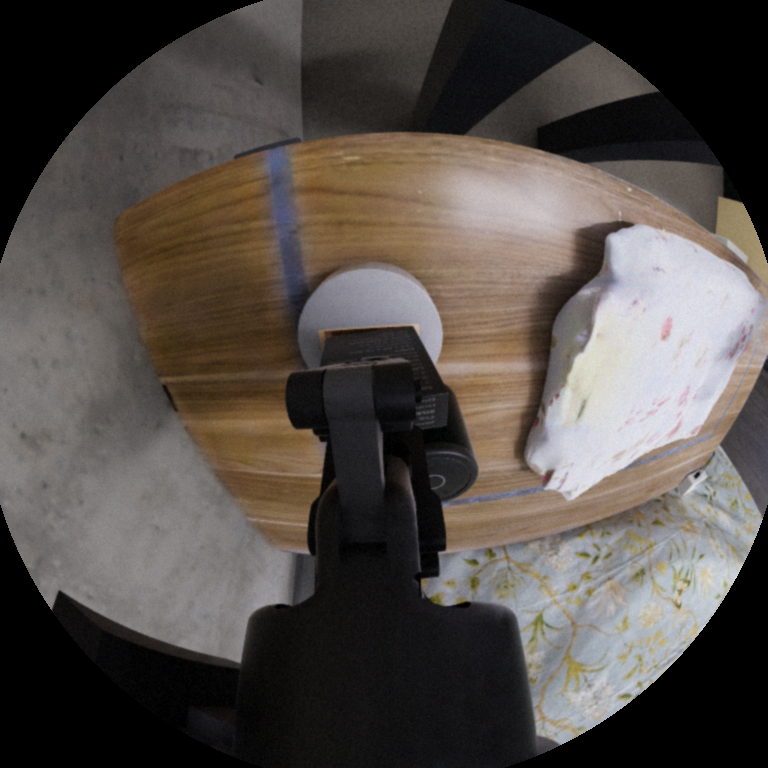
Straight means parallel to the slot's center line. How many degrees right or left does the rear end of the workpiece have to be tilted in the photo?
5° left.
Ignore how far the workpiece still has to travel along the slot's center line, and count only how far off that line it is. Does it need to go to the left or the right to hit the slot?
left
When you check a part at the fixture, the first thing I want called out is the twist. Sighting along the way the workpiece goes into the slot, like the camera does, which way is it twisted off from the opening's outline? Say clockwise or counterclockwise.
counterclockwise
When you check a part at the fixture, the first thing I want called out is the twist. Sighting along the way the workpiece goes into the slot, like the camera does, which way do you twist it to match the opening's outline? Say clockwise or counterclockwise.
clockwise
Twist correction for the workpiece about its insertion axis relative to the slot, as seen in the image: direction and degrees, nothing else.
clockwise 2°
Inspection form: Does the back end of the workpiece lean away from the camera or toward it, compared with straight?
The back end leans 3° toward the camera.
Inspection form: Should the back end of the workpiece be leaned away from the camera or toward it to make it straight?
The back end should be leaned 3° away from the camera.
